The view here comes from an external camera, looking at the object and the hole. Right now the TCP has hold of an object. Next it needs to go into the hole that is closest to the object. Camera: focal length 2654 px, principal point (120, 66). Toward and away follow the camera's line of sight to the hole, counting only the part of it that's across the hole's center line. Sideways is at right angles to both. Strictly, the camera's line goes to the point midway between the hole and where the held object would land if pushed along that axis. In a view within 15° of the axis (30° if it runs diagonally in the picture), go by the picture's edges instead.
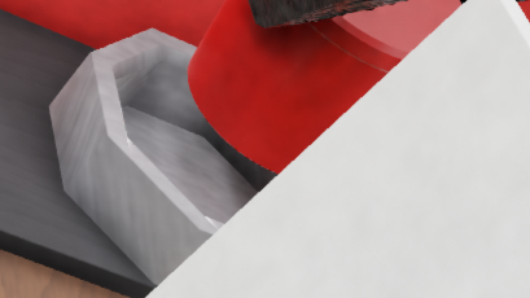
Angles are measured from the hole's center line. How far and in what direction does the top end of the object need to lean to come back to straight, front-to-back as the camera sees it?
3° away from the camera
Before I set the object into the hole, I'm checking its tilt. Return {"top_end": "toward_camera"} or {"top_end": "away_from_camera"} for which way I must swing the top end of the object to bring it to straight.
{"top_end": "away_from_camera"}
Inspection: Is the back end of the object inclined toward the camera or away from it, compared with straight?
The back end is inclined 3° toward the camera.
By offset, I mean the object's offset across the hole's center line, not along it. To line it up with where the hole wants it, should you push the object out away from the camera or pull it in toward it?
Push out
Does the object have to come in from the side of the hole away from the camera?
No
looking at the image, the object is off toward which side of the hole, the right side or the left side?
the right side
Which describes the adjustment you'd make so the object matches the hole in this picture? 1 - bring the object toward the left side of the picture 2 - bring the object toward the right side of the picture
1
